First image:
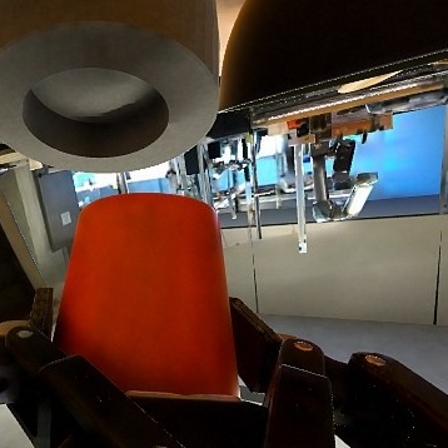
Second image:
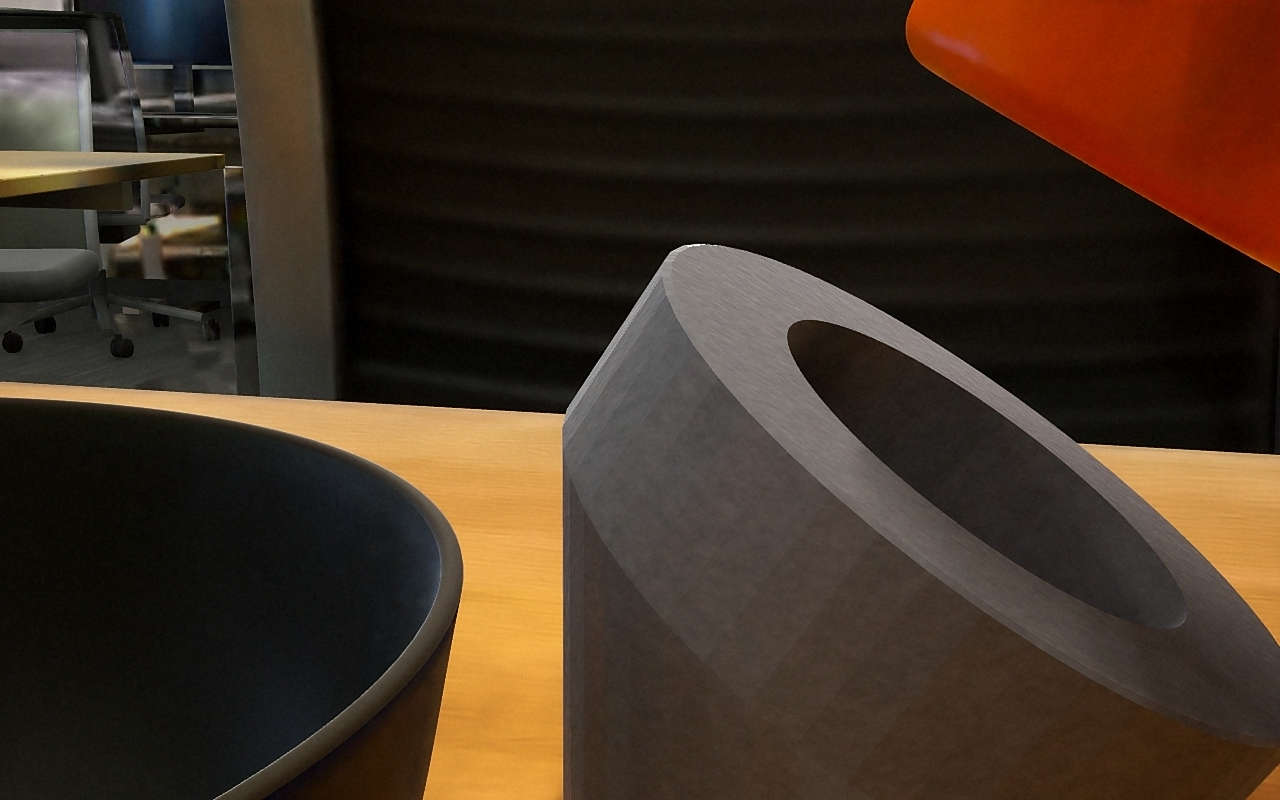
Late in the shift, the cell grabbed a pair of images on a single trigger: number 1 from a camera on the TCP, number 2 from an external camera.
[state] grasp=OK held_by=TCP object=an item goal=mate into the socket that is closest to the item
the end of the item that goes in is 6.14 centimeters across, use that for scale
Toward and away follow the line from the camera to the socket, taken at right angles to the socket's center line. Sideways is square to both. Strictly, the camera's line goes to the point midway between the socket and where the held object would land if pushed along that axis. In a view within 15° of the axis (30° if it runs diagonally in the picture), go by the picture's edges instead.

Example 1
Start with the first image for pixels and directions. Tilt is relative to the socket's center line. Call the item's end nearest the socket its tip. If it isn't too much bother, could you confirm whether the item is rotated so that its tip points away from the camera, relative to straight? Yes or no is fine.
No
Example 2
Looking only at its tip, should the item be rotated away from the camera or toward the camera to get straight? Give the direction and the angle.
Away from the camera, 4.6°
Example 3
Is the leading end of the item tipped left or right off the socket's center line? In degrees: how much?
Left, 0.3°
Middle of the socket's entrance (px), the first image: (93,121)
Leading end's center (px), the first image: (146,211)
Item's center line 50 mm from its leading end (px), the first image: (140,330)
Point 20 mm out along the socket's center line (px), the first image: (90,162)
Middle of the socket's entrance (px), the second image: (985,463)
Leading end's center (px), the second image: (1102,169)
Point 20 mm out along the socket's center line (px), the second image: (1076,347)
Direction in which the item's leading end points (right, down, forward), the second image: [-0.48, 0.83, 0.29]
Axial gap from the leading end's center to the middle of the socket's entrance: 0.0418 m
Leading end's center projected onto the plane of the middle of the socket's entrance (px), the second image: (892,448)
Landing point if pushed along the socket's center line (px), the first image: (151,122)
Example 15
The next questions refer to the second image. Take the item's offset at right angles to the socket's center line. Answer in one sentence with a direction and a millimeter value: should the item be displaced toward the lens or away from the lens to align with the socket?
It should be displaced 23.2 mm away from the lens.
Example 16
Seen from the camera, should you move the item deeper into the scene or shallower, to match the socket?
Deeper
